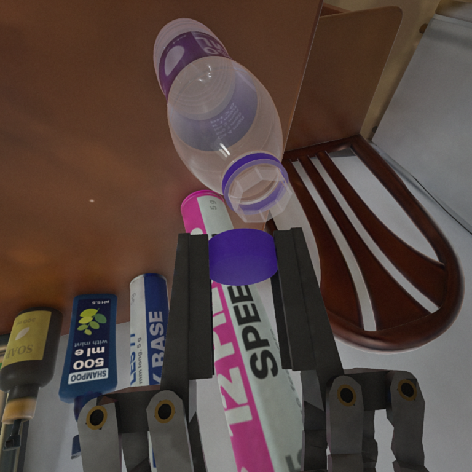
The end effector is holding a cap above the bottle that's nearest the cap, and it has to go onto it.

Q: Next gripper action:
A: Tilt the cap's back end 13.5 degrees right and 3.9 degrees toward the camera, pivoting on its leading end. Move the cap 18 mm right and 11 mm toward the camera. Then slide it straight on.
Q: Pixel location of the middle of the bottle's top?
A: [263, 201]
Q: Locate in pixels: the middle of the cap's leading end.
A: [240, 248]
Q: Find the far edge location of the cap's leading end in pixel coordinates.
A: [249, 263]
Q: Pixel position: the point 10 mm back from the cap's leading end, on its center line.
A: [242, 268]
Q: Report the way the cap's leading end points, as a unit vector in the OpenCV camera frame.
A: [-0.07, -0.83, 0.55]
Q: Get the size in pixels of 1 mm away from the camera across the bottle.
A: 1.6
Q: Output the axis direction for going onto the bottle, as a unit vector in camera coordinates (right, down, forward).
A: [-0.27, -0.72, 0.64]
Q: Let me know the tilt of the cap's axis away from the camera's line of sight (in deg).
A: 59.3 degrees
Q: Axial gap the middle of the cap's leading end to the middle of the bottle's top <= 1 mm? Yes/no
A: No
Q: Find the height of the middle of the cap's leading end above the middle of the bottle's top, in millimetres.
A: 10 mm
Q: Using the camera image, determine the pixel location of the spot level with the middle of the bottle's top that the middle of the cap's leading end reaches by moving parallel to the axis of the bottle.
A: [234, 232]
